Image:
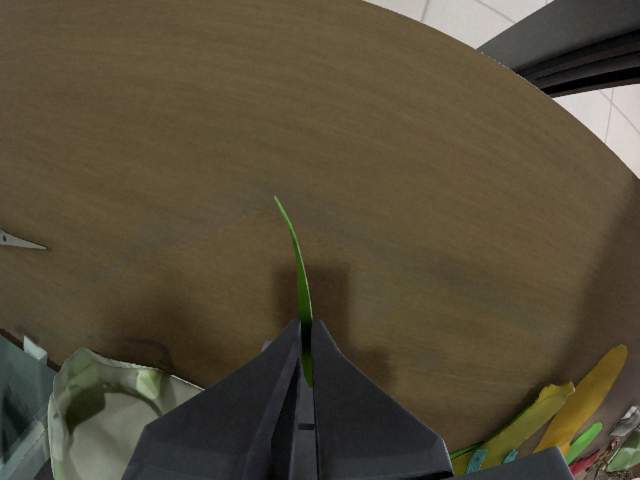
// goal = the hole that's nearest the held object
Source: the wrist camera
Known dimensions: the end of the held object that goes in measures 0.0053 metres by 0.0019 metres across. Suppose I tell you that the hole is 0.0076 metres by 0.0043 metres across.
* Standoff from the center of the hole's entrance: 22 mm
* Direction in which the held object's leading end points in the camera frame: [0.07, 0.94, 0.34]
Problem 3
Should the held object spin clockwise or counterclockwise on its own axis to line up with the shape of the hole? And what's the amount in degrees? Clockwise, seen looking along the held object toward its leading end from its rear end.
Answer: Can't tell exactly from this view: probably between 8.0° clockwise and 21.0° counterclockwise. I'd look again from closer, or from another side.
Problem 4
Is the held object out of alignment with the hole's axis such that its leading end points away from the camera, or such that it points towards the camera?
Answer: Away
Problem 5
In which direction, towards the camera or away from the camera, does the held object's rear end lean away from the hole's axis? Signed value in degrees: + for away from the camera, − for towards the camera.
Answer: -5.4
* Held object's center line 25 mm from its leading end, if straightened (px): (312, 339)
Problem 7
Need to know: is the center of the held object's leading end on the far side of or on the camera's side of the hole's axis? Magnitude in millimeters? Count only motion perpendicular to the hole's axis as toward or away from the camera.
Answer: 5 mm to the far side
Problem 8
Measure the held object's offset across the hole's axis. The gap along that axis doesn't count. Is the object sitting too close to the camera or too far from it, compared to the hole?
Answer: Too far
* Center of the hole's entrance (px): (306, 426)
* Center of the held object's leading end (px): (311, 385)
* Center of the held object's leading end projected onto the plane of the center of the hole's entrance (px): (311, 418)
